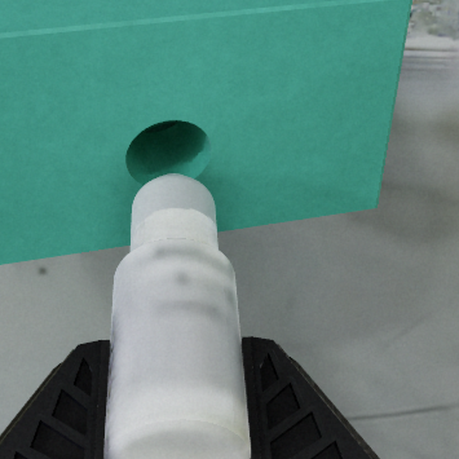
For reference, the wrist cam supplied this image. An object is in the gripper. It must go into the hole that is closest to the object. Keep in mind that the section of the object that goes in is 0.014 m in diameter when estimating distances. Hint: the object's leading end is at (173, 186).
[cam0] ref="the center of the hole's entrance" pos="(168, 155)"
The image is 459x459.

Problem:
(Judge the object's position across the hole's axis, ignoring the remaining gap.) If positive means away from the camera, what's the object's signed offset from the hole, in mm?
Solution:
+4.4 mm

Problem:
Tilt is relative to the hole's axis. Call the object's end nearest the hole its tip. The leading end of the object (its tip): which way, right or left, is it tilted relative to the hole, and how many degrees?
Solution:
Right, 10°

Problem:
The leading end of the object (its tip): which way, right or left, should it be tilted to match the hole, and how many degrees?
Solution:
Left, 10°

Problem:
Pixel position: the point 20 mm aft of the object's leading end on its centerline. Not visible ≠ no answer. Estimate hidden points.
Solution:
(174, 273)

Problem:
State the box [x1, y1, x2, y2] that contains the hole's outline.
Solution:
[125, 120, 211, 188]

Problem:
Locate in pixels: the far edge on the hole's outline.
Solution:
(177, 186)

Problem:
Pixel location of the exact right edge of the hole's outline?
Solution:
(210, 143)

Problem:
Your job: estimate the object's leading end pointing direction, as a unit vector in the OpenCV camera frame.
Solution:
[-0.06, -0.58, 0.81]

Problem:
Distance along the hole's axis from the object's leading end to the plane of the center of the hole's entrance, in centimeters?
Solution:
0.30 cm

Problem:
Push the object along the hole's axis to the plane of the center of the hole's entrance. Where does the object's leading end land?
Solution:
(170, 175)
